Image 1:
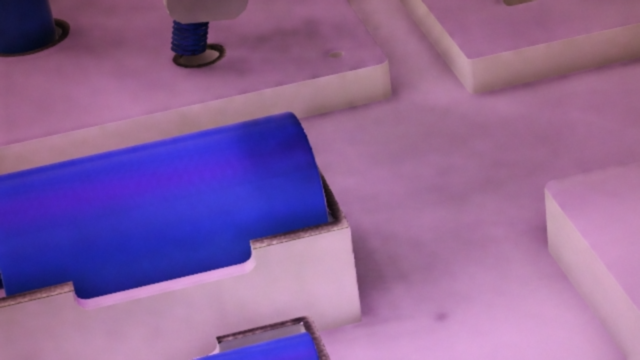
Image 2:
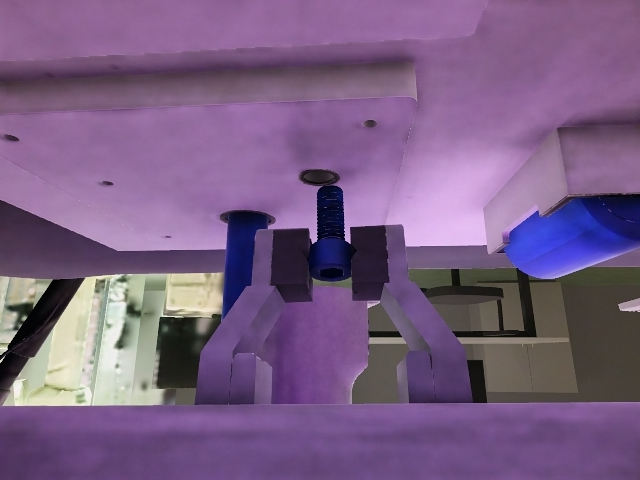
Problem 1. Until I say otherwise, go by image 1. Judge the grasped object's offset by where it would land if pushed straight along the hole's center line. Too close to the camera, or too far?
Too close.

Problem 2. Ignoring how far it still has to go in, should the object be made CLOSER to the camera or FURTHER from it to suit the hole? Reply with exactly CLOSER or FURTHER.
FURTHER

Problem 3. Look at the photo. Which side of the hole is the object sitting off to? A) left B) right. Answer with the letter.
A

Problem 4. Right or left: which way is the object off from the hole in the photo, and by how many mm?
Left, 2.2 mm

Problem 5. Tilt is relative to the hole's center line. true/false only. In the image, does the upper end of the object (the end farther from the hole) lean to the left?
false

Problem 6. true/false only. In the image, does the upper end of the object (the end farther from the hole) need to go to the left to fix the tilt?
true
